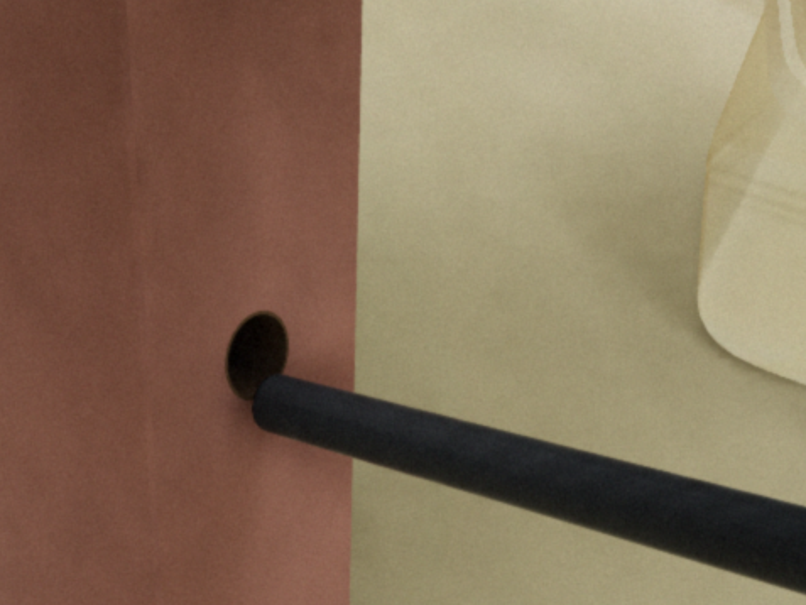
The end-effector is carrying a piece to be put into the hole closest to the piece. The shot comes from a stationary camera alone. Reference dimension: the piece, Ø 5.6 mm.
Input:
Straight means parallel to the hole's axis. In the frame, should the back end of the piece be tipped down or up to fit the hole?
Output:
down
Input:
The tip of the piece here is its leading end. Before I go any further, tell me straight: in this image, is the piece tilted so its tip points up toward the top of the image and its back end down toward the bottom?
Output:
No
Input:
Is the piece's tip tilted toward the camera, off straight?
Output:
Yes.
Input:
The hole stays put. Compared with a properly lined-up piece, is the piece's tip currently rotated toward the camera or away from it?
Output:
The tip is rotated 3° toward the camera.
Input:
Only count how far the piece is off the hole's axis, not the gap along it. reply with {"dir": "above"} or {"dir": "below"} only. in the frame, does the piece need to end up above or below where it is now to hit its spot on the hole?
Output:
{"dir": "above"}
